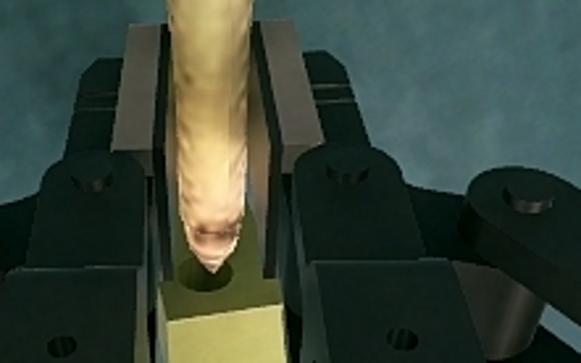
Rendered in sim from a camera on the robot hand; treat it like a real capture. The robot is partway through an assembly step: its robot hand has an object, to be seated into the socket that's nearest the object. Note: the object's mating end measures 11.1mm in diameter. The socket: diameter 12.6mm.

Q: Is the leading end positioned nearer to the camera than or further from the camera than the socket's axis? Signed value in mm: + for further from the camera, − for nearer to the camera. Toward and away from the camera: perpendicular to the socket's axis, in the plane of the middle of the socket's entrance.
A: -2.3
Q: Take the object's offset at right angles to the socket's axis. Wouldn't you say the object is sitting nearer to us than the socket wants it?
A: Yes
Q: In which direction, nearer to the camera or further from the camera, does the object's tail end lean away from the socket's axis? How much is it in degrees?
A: nearer, 12.6 degrees
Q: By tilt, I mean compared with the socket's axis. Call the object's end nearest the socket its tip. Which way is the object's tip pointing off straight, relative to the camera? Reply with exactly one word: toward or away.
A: away
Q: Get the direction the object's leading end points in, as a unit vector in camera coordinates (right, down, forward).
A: [0.05, 0.56, 0.83]
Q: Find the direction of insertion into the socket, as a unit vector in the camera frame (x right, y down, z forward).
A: [0.04, 0.73, 0.68]
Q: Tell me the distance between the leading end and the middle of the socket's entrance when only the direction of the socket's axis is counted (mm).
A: 3.0 mm
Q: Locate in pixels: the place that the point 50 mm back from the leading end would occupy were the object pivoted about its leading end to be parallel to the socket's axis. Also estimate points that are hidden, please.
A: (210, 49)
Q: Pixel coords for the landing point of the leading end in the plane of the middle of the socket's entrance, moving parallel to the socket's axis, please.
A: (212, 279)
